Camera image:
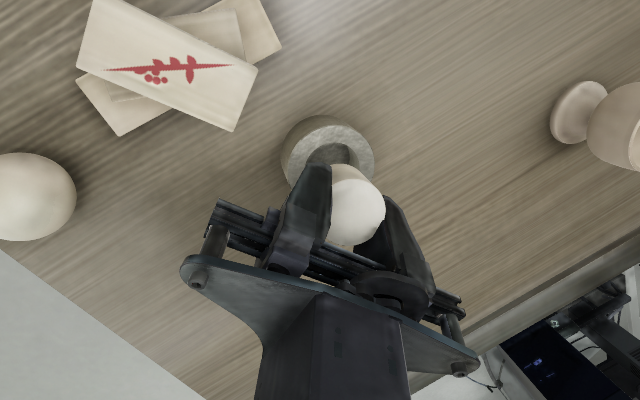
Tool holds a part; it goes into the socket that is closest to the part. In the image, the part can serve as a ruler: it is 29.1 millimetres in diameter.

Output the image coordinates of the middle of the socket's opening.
[332, 170]

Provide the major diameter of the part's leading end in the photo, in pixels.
60 px

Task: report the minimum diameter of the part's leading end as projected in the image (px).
56 px

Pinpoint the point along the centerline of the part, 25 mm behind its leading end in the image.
[348, 209]

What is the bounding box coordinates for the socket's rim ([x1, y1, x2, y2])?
[304, 142, 359, 196]

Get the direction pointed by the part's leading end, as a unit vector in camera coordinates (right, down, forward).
[-0.13, -0.30, 0.94]

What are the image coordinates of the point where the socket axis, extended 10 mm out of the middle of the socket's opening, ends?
[337, 176]

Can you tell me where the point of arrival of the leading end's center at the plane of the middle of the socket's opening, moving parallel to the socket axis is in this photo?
[328, 178]

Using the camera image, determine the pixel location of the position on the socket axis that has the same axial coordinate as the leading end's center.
[343, 184]

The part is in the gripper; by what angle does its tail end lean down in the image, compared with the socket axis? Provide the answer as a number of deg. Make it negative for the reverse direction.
-7

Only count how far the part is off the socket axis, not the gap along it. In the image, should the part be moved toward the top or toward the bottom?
Top

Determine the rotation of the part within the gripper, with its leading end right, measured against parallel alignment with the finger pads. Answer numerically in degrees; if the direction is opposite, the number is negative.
0

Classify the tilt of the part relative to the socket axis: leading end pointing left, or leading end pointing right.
Right

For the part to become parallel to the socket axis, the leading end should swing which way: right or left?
Left
